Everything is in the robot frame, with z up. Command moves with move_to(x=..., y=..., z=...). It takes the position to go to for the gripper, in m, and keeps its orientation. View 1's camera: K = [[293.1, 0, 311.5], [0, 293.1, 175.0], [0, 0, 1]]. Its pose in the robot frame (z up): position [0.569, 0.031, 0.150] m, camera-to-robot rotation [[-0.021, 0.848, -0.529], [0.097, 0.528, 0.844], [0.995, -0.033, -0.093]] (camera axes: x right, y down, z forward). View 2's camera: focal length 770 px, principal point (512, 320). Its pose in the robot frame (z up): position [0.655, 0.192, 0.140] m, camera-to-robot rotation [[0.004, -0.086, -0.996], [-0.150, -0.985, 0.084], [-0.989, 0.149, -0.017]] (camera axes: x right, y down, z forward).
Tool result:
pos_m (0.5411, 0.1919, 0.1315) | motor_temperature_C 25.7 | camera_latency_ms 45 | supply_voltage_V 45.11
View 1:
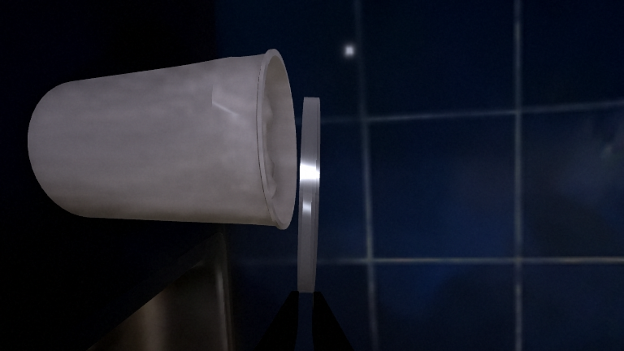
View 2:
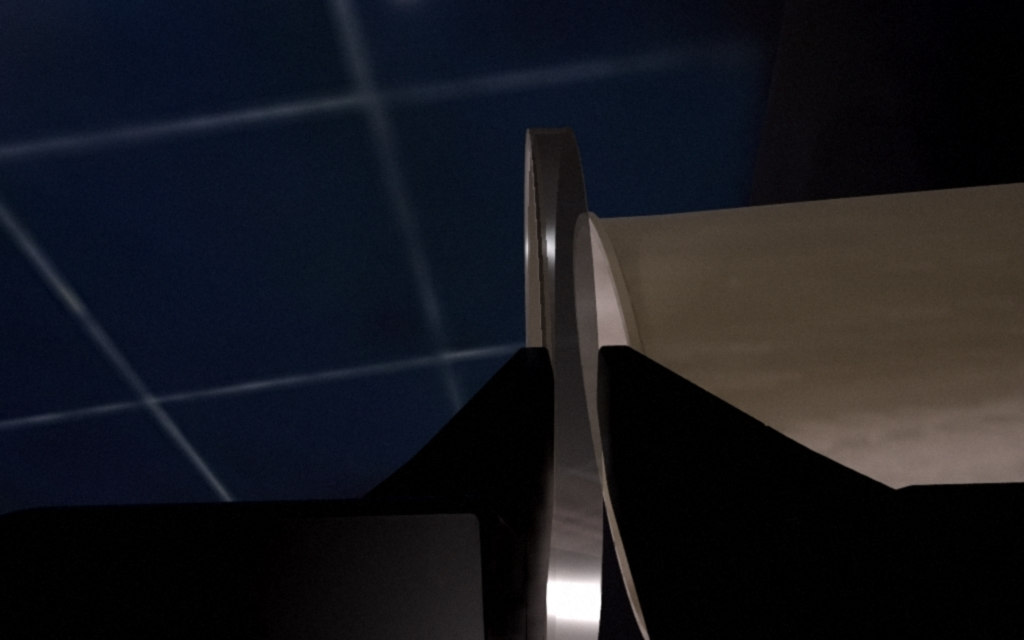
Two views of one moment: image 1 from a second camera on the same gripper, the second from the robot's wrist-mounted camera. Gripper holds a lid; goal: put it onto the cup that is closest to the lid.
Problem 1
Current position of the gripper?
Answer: (0.5411, 0.1919, 0.1315)

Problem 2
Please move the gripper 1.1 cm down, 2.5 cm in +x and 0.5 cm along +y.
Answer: move_to(x=0.5661, y=0.1969, z=0.1205)
